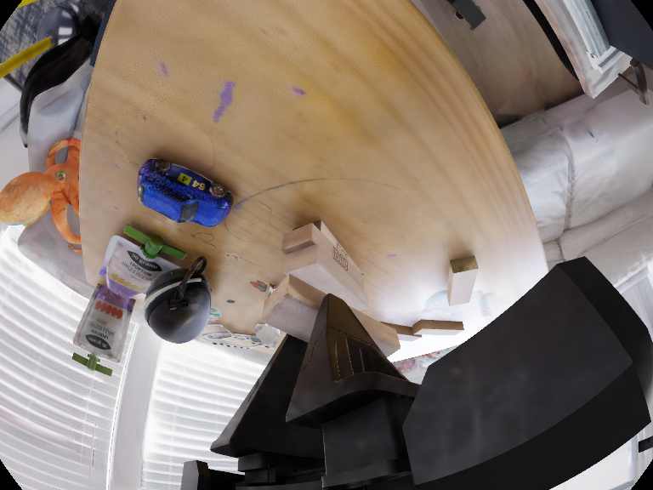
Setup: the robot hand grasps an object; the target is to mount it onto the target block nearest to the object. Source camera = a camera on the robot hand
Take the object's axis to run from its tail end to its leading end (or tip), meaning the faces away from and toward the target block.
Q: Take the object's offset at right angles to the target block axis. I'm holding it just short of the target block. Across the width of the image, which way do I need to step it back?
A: To the left.
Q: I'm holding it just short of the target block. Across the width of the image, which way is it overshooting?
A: To the right.
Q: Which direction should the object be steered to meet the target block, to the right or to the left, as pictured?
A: It should be steered to the left.
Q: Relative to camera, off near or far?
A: Near
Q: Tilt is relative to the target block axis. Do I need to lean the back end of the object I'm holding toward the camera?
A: No.
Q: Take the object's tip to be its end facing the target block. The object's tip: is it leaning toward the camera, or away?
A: away
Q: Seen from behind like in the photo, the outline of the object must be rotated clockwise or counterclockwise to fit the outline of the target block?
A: clockwise
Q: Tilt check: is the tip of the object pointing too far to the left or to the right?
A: left
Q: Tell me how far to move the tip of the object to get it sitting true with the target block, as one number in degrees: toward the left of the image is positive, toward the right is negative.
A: -4°
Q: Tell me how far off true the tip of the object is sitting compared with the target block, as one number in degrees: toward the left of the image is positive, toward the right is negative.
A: 4°
